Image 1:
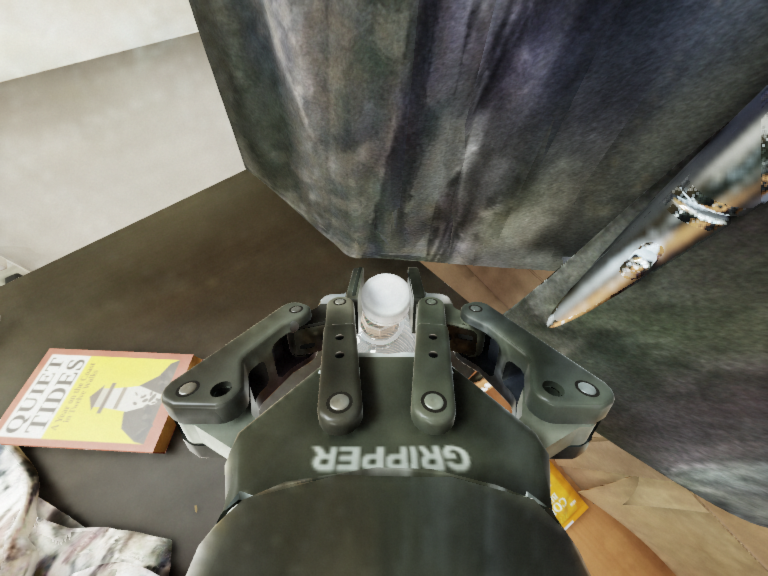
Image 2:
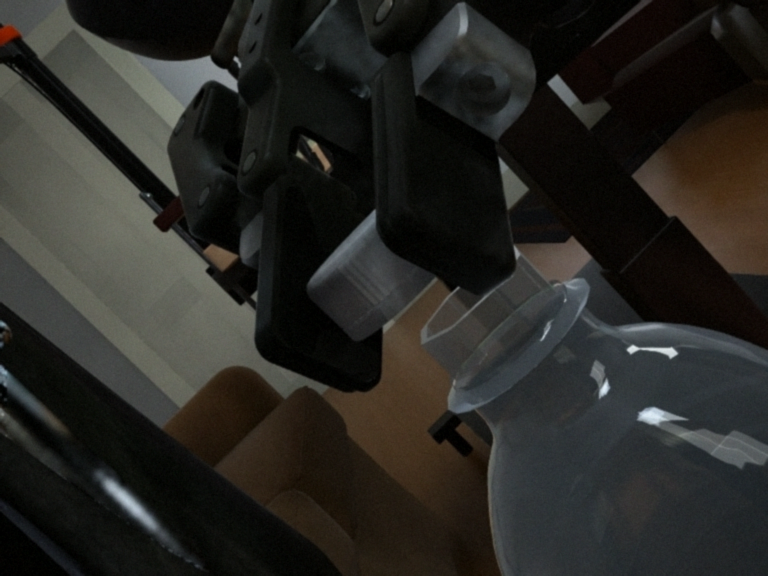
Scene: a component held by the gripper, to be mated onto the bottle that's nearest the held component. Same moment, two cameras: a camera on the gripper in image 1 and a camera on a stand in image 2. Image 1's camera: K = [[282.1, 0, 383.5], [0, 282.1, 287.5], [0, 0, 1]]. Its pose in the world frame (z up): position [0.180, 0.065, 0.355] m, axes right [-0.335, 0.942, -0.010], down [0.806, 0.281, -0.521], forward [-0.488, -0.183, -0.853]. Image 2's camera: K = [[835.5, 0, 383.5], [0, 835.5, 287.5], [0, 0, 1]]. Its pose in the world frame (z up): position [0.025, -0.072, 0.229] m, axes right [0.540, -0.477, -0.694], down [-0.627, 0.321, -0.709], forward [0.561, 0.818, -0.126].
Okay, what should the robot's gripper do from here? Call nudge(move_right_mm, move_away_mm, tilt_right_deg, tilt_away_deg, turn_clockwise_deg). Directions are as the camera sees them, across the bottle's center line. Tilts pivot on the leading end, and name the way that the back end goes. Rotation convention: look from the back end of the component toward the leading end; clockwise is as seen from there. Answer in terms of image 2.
nudge(4.7, -0.5, 1, 0, 0)
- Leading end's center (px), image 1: (385,304)
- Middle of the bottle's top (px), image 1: (379,313)
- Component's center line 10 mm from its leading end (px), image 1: (386,295)
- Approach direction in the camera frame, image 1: [0.01, 0.52, 0.85]
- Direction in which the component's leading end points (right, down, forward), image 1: [-0.01, 0.53, 0.85]
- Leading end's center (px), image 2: (414,279)
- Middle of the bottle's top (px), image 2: (468,293)
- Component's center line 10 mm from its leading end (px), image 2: (371,236)
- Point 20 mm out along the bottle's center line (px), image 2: (384,206)
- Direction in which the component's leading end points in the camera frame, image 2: [0.71, 0.69, 0.12]
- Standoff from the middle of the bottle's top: 8 mm
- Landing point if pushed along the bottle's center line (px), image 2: (447,313)
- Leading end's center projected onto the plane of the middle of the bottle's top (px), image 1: (386,310)
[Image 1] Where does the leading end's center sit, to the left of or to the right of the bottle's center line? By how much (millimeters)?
Right, 4 mm
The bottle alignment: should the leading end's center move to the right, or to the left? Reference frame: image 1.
Left
